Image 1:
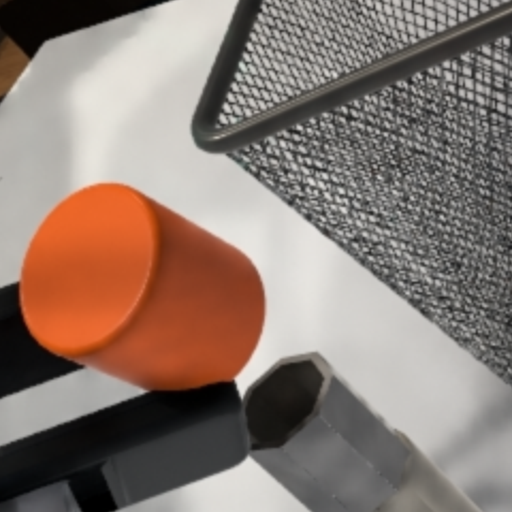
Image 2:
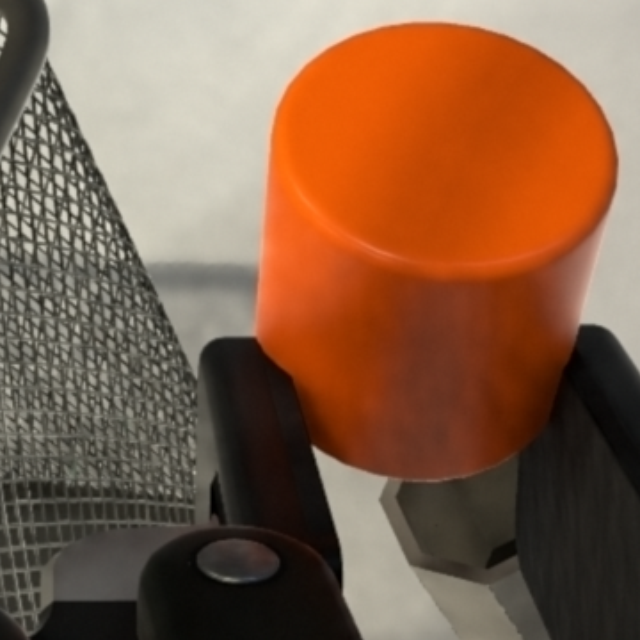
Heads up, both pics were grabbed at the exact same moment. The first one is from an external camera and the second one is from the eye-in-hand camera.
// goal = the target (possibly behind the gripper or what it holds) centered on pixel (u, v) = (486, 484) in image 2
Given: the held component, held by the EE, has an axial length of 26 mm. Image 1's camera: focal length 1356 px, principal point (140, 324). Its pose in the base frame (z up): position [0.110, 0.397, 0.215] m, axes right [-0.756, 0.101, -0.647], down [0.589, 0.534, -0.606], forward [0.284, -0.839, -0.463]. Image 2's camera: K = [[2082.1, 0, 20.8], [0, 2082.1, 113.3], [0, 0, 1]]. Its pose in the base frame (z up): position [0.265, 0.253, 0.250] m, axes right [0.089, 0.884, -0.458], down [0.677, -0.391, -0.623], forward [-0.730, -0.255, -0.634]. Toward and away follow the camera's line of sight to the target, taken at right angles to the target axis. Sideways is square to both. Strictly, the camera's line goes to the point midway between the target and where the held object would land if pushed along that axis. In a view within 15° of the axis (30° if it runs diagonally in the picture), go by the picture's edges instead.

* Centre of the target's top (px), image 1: (280, 401)
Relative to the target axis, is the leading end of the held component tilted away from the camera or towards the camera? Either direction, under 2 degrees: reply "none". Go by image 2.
Away
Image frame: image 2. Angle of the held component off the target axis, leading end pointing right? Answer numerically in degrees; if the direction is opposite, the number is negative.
-23.3
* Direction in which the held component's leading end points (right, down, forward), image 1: [0.60, 0.28, 0.75]
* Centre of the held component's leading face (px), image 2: (406, 356)
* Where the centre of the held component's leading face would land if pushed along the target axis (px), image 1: (280, 401)
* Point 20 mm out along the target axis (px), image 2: (407, 356)
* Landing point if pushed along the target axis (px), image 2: (486, 484)
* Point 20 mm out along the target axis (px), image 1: (199, 322)
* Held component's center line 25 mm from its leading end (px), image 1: (91, 269)
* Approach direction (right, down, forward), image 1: [0.65, 0.61, 0.46]
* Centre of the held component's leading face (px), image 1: (198, 321)
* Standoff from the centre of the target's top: 20.1 mm
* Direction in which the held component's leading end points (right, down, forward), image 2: [0.03, 0.67, 0.74]
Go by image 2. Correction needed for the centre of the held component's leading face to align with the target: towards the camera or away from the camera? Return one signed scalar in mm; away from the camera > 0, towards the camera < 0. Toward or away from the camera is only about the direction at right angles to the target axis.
0.0
